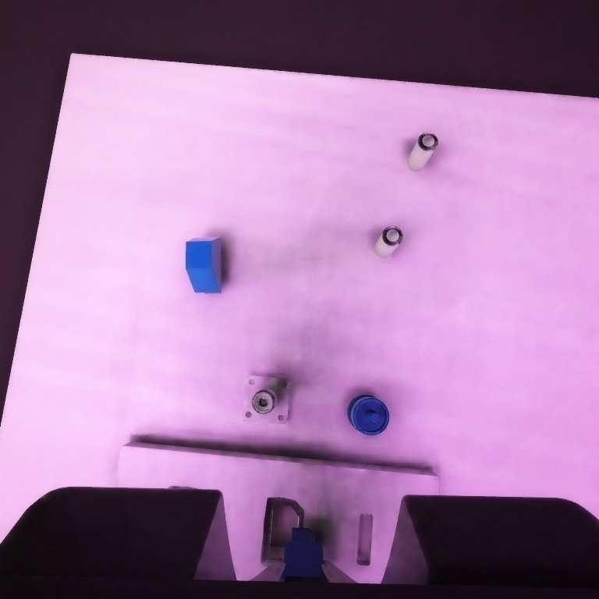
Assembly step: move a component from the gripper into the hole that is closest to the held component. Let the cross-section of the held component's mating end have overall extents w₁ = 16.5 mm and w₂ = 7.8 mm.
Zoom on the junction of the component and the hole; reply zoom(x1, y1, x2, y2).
zoom(210, 459, 350, 599)
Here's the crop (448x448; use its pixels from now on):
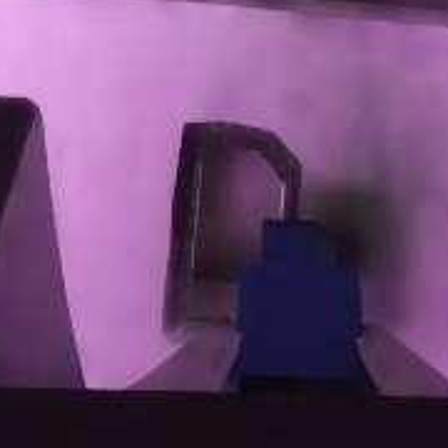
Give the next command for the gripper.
Tilt the component's back end 15° to the near side, pivoting on its leading end. Roll it 4° clockwise, as seen from its back end. Move the component 7 mm left and 4 mm to the near side. Then push it straight in.
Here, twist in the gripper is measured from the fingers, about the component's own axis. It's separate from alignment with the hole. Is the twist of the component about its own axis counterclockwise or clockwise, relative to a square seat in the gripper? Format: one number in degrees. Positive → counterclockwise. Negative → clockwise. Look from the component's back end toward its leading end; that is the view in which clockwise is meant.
-1
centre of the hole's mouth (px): (236, 235)
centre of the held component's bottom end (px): (297, 292)
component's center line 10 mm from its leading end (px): (296, 357)
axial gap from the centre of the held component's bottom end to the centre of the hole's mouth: 4 mm
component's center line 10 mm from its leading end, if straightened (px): (298, 331)
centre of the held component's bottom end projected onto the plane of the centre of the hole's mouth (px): (296, 278)
